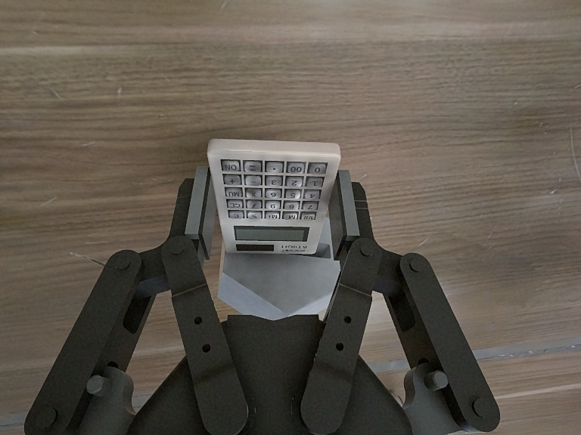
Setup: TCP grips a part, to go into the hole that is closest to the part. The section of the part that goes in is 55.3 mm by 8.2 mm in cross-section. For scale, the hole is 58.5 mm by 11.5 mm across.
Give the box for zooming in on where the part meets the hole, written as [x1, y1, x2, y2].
[130, 100, 390, 360]
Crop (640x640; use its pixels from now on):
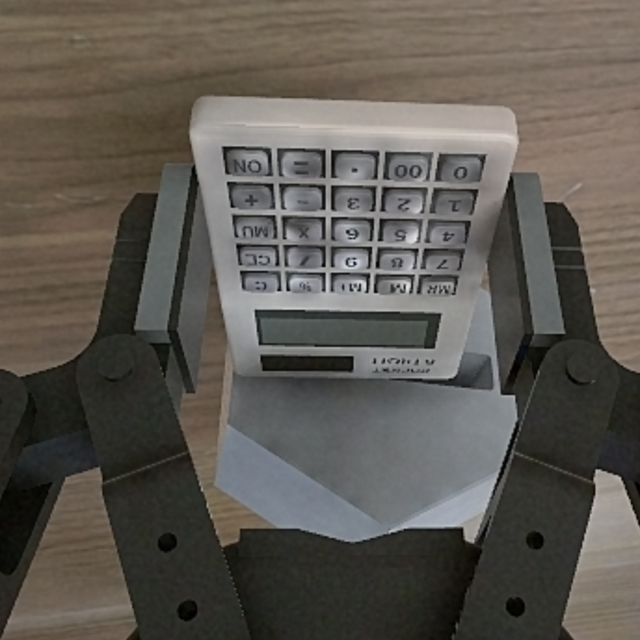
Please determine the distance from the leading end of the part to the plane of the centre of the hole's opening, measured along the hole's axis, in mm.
5.0
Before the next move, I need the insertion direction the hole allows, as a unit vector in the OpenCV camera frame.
[-0.25, 0.58, 0.77]
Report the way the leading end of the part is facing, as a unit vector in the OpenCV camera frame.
[-0.07, 0.56, 0.83]
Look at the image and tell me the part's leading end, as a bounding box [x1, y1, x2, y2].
[235, 350, 454, 380]
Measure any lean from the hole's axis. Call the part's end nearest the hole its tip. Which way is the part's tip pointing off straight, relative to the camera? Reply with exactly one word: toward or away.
away
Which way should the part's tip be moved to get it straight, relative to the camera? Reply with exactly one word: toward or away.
toward
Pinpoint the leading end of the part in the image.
(346, 365)
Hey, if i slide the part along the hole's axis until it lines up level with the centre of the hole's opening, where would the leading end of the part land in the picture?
(342, 375)
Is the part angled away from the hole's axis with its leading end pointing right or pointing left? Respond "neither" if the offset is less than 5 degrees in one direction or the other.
Right
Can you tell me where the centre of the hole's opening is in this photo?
(388, 360)
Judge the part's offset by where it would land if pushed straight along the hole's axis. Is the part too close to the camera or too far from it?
Too close
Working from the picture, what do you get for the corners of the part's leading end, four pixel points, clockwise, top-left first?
(238, 350), (452, 353), (454, 380), (235, 377)
